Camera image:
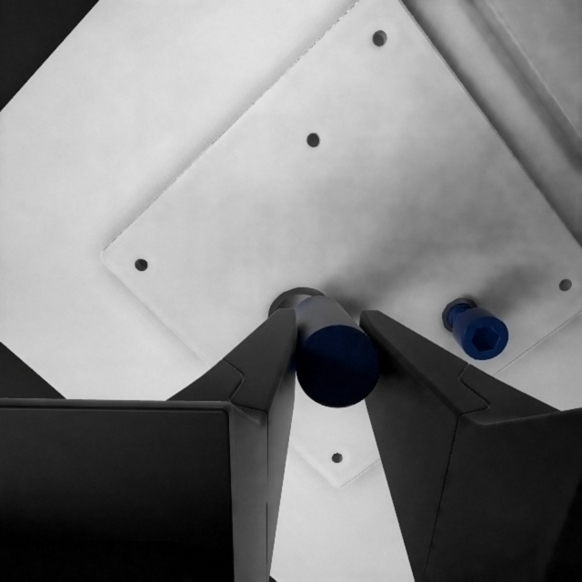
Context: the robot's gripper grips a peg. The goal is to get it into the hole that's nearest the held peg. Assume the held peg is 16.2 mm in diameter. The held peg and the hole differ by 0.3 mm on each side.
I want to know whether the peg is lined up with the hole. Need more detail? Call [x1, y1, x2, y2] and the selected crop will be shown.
[160, 250, 390, 480]
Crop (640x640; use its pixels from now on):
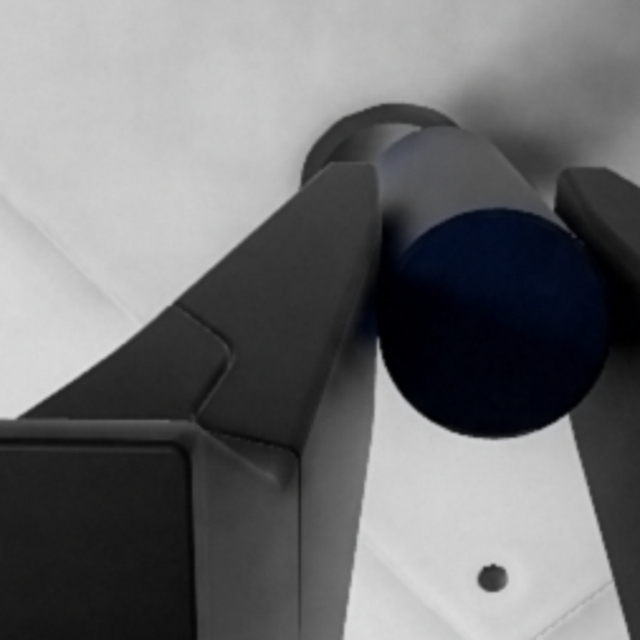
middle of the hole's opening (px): x=393, y=196
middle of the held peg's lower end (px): x=441, y=201
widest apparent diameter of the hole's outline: 154 px
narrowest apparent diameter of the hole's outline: 144 px
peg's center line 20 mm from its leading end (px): x=458, y=240
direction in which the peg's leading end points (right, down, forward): [-0.02, -0.11, 0.99]
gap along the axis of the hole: 0.007 m

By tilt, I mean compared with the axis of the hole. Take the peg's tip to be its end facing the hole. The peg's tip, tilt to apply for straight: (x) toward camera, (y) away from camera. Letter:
x

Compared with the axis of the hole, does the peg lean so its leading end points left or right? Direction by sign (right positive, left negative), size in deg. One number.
-2

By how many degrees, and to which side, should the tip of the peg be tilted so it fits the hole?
2° to the right

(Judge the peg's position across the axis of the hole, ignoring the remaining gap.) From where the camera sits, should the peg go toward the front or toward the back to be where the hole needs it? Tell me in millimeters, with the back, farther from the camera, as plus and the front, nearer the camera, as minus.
+1 mm

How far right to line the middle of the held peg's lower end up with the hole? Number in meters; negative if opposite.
-0.005

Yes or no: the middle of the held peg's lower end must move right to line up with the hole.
no
